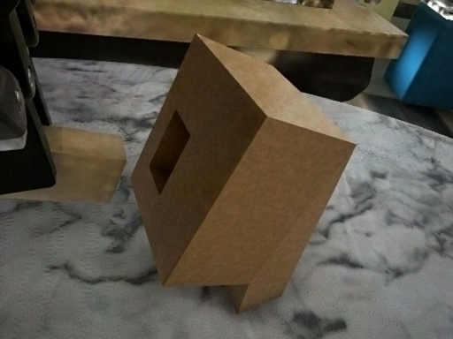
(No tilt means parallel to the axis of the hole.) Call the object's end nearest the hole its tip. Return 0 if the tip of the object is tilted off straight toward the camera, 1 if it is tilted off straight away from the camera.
0
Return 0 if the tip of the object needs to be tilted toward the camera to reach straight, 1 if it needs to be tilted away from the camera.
1
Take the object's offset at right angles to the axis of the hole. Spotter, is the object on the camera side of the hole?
No
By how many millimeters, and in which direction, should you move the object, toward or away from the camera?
12.2 mm toward the camera
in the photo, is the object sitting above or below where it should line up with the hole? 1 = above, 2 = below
2
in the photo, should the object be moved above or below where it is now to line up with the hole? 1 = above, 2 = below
1
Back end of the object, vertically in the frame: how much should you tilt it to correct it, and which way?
3°, up
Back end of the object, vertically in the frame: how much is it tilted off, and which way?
3°, down
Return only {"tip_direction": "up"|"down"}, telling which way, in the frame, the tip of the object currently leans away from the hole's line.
{"tip_direction": "up"}
